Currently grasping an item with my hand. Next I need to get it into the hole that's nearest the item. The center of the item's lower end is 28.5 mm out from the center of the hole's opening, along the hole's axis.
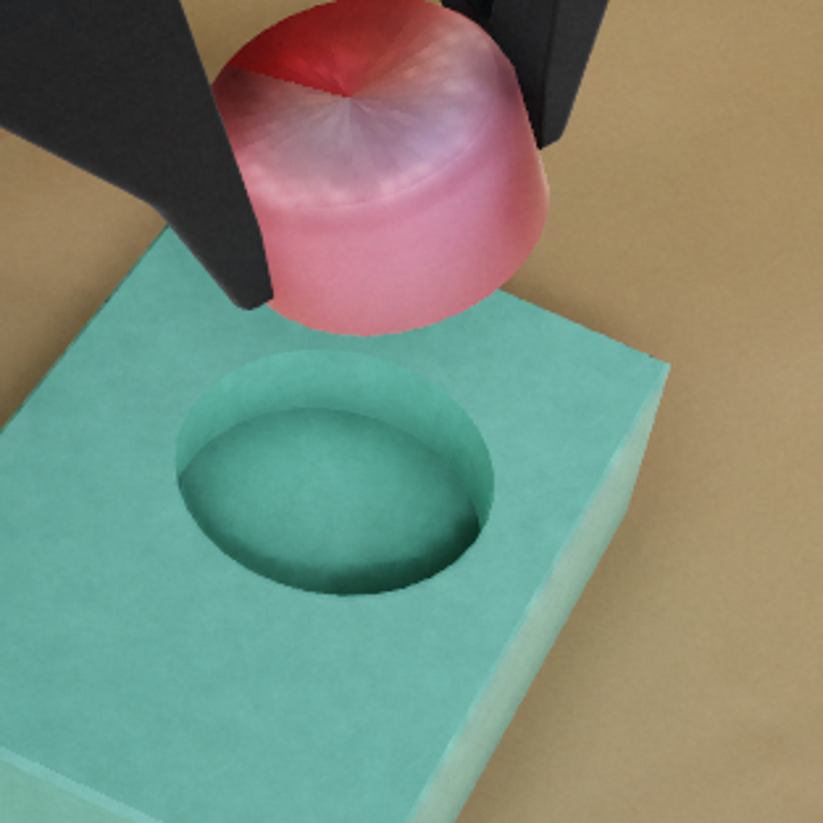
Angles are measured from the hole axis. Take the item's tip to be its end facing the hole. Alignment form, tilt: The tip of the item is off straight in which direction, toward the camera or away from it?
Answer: The tip is off straight by 3° away from the camera.

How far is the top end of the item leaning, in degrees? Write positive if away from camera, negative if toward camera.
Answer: -3°

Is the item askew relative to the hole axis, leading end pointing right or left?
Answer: Right

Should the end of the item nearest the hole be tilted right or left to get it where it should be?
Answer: left

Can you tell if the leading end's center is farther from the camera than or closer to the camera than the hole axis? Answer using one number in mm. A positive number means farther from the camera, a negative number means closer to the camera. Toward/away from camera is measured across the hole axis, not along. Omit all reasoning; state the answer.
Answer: 10.8

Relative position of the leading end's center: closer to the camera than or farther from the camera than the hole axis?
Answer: Farther

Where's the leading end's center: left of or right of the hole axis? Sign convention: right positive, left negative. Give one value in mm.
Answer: 1.4
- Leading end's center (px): [392, 215]
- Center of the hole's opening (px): [336, 468]
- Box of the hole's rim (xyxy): [175, 349, 494, 594]
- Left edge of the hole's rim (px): [175, 442]
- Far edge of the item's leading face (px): [408, 102]
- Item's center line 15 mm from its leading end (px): [355, 111]
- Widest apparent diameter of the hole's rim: 320 px
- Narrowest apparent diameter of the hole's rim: 242 px
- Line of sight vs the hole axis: 39 degrees
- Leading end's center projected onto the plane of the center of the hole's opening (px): [361, 395]
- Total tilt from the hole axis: 20 degrees
